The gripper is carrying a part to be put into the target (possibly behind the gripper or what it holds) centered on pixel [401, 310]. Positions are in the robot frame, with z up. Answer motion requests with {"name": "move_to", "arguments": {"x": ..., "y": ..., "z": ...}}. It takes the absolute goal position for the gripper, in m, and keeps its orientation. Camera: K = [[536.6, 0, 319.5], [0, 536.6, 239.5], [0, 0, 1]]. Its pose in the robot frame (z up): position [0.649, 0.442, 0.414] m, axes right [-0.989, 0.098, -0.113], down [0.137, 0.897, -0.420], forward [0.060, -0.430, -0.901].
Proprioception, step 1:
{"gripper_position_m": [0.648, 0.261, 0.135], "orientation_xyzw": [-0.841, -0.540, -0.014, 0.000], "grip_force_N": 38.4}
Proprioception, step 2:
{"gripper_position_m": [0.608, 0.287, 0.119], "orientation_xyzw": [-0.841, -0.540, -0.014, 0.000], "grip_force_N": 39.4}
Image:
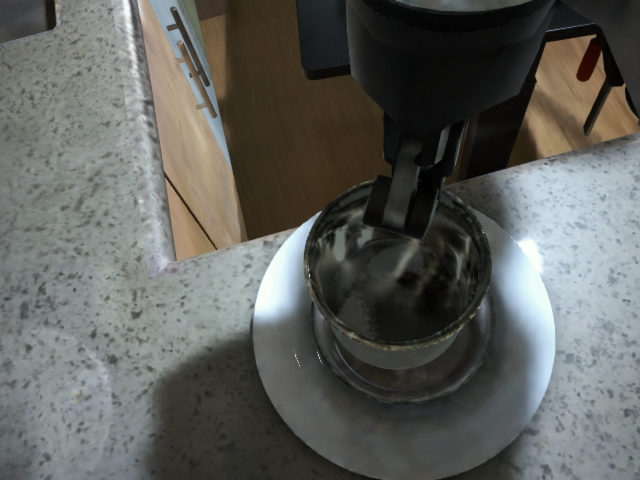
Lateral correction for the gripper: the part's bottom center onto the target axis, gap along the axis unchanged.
{"name": "move_to", "arguments": {"x": 0.602, "y": 0.284, "z": 0.119}}

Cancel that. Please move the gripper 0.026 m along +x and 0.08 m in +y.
{"name": "move_to", "arguments": {"x": 0.634, "y": 0.367, "z": 0.119}}

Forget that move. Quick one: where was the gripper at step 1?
[0.648, 0.261, 0.135]
